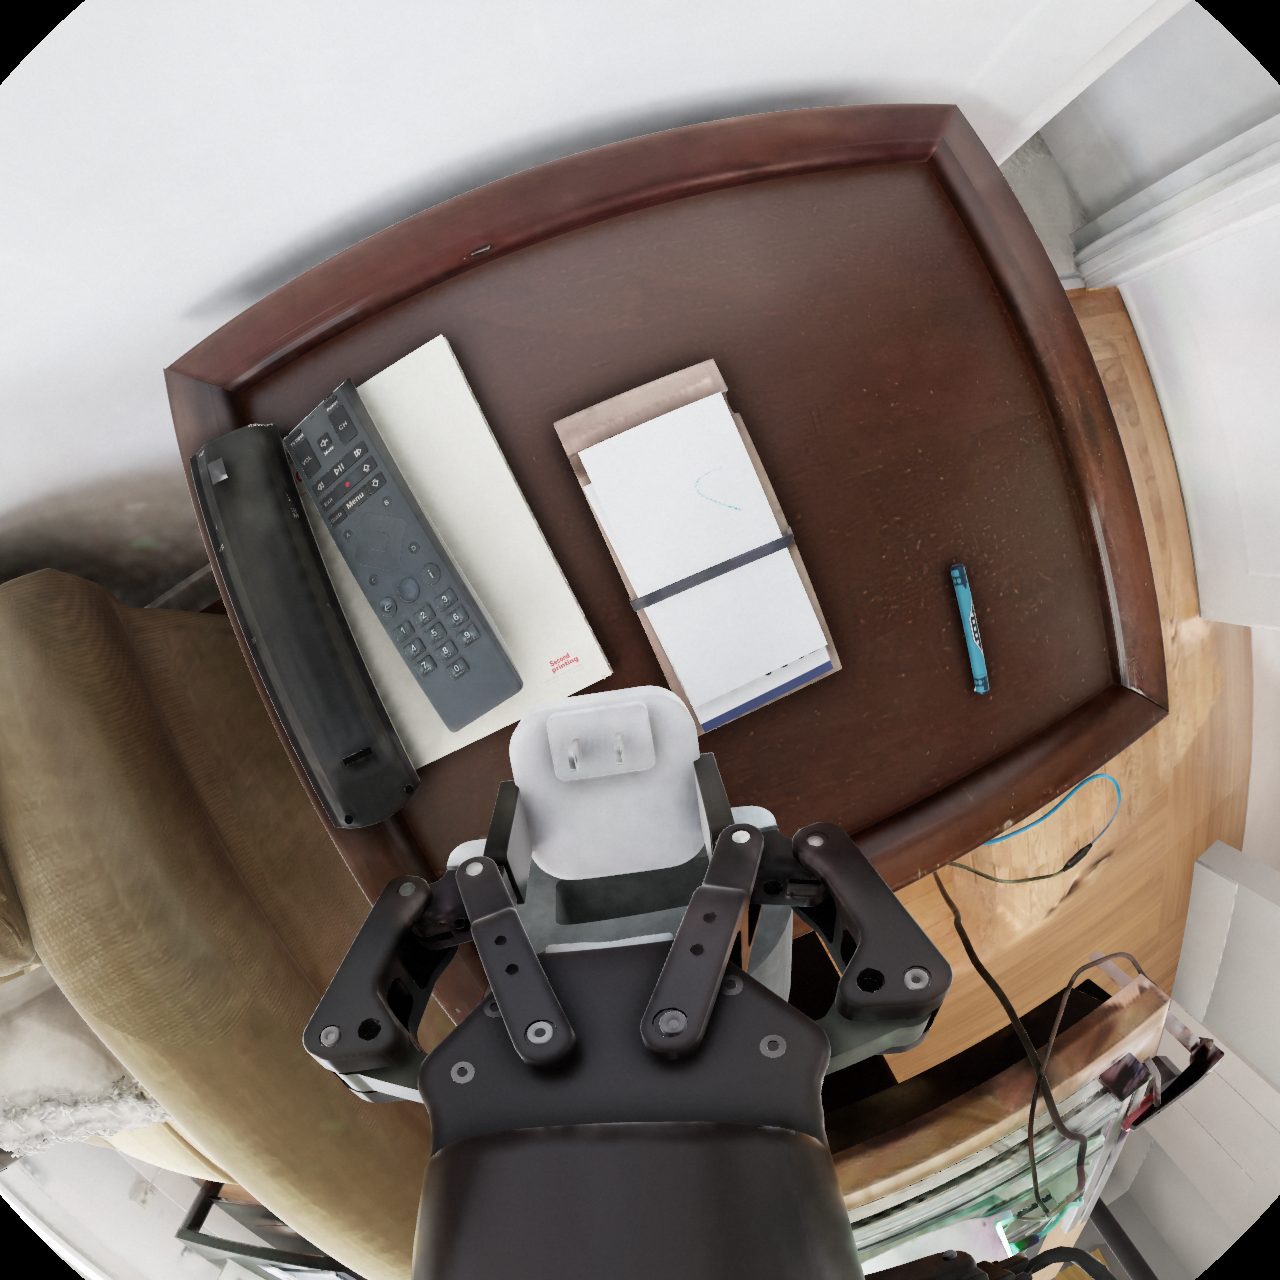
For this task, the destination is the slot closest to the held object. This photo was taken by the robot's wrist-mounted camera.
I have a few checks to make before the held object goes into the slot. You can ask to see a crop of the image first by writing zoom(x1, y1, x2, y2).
zoom(460, 640, 820, 1000)
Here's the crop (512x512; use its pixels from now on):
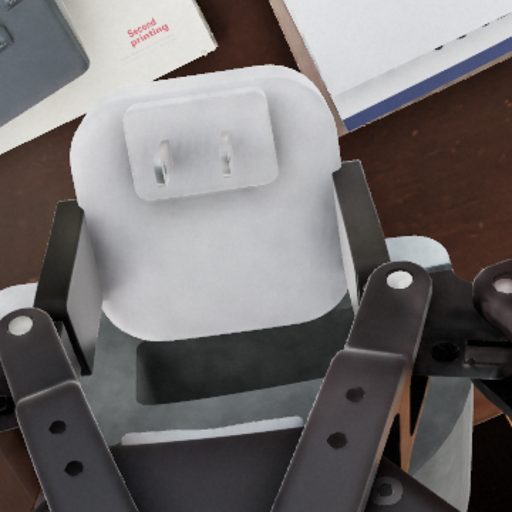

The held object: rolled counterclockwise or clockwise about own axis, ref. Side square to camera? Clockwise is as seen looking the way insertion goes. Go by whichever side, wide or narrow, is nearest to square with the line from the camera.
clockwise

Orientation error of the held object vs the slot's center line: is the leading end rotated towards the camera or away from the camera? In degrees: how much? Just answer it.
14° towards

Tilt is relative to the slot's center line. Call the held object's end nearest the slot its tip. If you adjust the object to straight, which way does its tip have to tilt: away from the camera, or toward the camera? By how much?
Away from the camera, 14 degrees

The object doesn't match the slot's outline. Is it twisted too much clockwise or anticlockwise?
clockwise

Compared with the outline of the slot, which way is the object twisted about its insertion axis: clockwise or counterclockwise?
It's twisted clockwise.

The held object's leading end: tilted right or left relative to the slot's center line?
left

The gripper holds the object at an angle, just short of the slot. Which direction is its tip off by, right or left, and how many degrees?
Left, 3 degrees

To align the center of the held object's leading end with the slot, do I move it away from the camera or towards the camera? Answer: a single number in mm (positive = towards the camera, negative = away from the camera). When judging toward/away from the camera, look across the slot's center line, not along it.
3

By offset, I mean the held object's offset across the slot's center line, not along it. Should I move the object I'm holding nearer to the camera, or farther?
I should move it nearer.

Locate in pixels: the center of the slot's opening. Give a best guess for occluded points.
[257, 356]

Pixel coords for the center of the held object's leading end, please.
[231, 315]

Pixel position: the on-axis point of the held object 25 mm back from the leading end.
[215, 224]

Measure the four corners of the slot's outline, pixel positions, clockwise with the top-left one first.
[136, 342], [370, 303], [389, 366], [134, 407]

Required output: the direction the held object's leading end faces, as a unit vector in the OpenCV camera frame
[0.14, 0.98, 0.13]

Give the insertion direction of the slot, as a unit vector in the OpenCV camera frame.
[0.15, 0.92, 0.37]

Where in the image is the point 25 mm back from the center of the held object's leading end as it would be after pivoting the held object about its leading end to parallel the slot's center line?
[213, 237]

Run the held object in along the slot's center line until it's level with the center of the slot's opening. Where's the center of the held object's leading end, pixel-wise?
[240, 351]
